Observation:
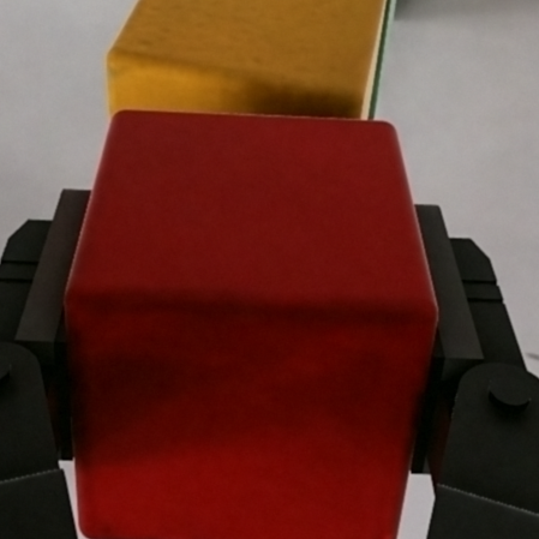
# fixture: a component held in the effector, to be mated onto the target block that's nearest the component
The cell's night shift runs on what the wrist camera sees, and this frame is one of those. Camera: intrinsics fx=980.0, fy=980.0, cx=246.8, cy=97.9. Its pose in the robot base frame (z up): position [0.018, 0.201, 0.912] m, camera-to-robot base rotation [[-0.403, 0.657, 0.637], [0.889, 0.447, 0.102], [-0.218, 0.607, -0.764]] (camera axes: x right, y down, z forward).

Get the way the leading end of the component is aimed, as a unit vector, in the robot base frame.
[0.22, -0.12, -0.97]
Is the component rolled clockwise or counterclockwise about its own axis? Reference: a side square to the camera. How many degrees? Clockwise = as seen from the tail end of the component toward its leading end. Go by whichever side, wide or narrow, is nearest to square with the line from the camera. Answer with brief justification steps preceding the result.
Across its leading end, its midline runs from (116, 220) to (379, 231)
Square to the camera, that would run from (116, 223) to (380, 228)
So it's rolled about 2° clockwise
=> clockwise, 2°
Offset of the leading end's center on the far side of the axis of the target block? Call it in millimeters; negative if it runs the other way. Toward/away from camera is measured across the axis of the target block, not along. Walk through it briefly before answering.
Leading end at (248, 225), target block at (225, 175)
Gap along the axis ≈ 14.6 mm
Pushed straight on, it lands at (265, 170)
Its miss has a component of 16.4 px toward the camera
Scale that way ≈ 3.81 px/mm
Offset = 16.4 / 3.81 = 4.3 mm
=> -4.3
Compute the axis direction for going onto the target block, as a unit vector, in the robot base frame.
[0.00, 0.00, -1.00]
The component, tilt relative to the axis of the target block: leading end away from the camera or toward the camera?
away
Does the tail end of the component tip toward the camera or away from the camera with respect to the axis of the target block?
toward
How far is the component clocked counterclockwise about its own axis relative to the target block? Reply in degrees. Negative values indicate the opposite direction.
1
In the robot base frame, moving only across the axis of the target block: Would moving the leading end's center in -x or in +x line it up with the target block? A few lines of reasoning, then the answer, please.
Move right ≈ -6.8 mm, along [-0.19, 0.98, 0.00]
Move away from the camera ≈ 4.3 mm, along [0.98, 0.19, 0.00]
x: -6.8 × -0.19 + 4.3 × 0.98 = 5.5 mm
=> +x
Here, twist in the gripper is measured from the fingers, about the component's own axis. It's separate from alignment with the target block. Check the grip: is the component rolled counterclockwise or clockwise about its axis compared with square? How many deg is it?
0°
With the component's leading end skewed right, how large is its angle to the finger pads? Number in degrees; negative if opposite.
0
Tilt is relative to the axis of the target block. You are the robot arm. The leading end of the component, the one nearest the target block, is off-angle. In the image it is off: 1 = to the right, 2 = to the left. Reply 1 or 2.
2
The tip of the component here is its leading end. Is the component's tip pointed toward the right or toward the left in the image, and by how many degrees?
Toward the left, 9°
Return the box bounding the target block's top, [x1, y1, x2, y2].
[102, 56, 361, 280]
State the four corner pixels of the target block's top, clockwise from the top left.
(102, 56), (361, 100), (334, 280), (113, 236)
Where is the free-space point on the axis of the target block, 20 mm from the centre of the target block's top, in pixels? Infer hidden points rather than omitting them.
(198, 251)
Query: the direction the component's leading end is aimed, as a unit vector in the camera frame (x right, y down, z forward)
[0.01, -0.49, 0.87]
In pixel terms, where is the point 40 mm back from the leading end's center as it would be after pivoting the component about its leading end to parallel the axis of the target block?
(188, 421)
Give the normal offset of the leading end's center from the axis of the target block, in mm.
8.1 mm
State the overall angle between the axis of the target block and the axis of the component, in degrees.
15°
